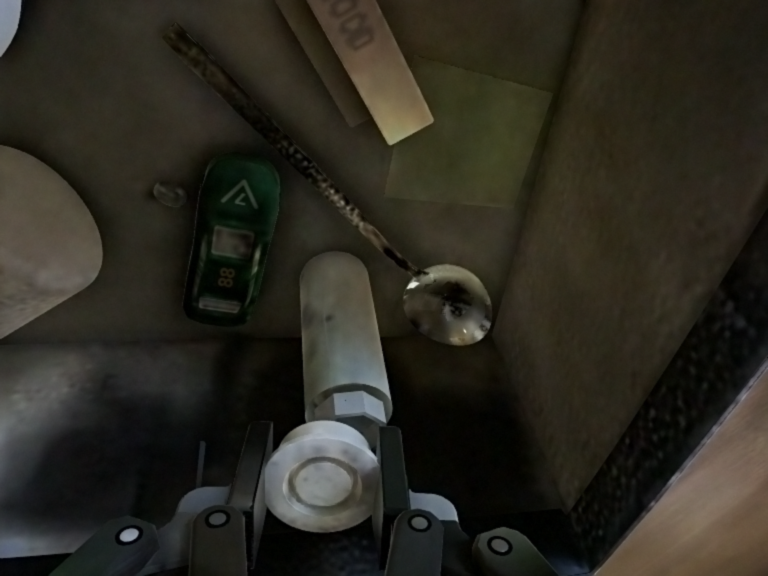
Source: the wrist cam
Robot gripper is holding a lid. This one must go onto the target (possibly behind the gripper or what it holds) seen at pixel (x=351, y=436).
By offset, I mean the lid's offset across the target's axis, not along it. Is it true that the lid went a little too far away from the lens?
Yes
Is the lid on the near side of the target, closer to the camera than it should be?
No
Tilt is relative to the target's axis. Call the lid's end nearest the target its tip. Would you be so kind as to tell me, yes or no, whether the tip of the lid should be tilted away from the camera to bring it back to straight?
No
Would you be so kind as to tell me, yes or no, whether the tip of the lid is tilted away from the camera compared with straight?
Yes
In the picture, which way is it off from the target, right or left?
left
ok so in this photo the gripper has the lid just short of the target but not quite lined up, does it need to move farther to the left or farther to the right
farther to the right
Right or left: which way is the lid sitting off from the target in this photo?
left
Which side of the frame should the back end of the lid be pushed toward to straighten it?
Right
